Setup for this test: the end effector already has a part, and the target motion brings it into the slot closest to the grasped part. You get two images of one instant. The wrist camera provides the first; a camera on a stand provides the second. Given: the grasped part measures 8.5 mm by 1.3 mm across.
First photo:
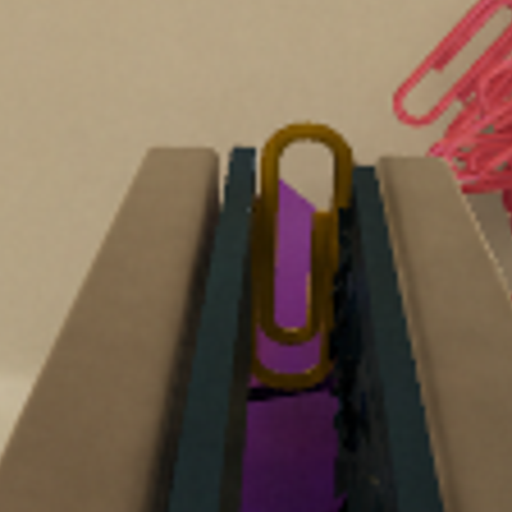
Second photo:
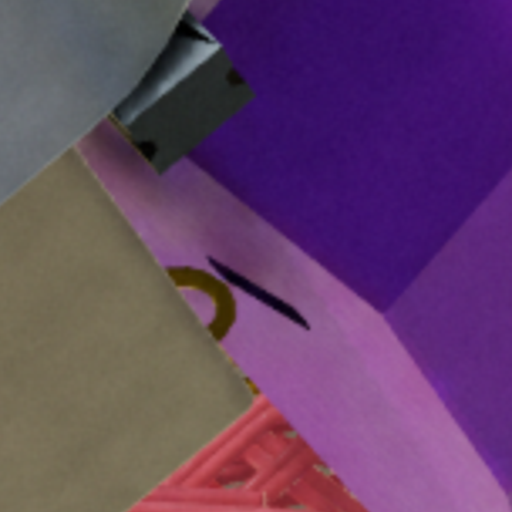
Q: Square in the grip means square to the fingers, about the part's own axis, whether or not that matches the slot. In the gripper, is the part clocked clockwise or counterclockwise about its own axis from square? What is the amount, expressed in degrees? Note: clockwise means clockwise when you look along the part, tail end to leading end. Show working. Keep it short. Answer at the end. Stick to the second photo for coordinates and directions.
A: Across its leading end, its midline runs from (205, 260) to (252, 313)
Square in the fingers, that would run from (205, 261) to (252, 312)
So it's rolled about 1° clockwise
Final answer: clockwise, 1 degree

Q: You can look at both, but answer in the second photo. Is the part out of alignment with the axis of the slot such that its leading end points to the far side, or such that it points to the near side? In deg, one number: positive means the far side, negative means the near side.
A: +8
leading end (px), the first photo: (287, 387)
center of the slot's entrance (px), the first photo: (282, 389)
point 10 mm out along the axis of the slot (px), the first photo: (262, 293)
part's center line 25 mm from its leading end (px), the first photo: (297, 170)
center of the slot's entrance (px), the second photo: (258, 293)
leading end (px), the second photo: (228, 286)
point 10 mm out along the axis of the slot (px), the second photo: (163, 400)
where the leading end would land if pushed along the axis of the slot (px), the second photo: (240, 273)
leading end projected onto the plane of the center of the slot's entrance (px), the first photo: (289, 398)

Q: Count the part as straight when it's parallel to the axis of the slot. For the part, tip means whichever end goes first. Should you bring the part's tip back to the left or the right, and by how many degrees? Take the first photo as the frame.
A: The right, 9°

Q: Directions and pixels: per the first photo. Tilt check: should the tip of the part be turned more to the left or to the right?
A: right
